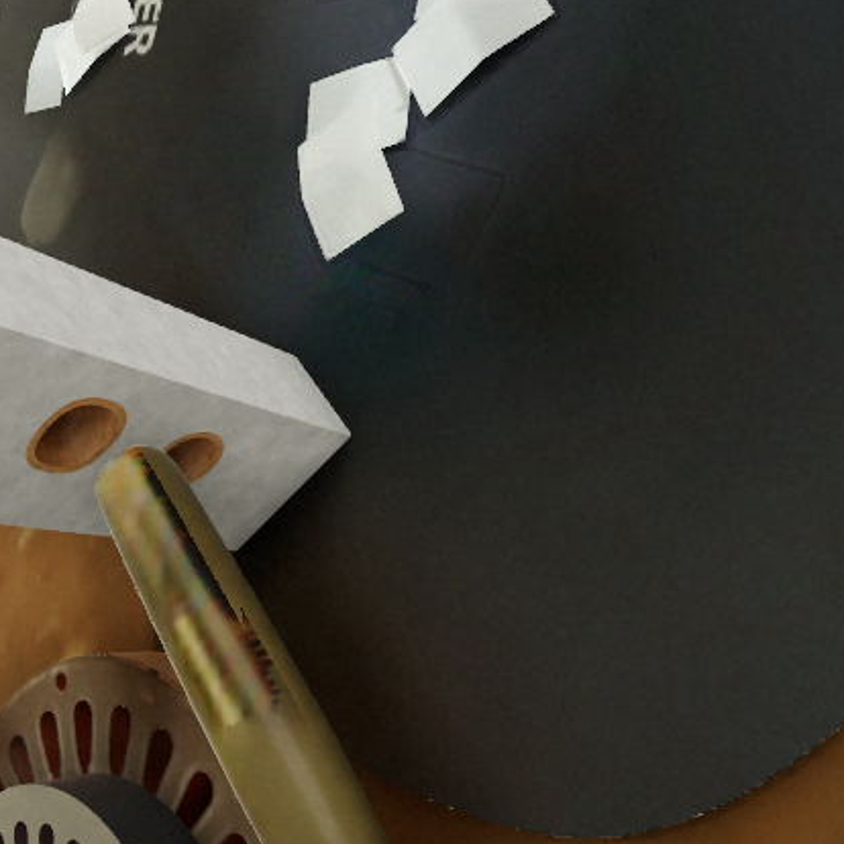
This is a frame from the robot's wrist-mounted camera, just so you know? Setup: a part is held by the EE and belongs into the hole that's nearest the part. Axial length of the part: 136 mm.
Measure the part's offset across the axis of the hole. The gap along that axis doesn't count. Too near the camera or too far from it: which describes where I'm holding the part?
Too near the camera.
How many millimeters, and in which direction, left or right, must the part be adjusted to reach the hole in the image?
5.0 mm, left
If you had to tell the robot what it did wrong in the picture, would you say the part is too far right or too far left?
I'd say it's too far right.
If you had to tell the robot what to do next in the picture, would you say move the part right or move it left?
I'd say move it left.
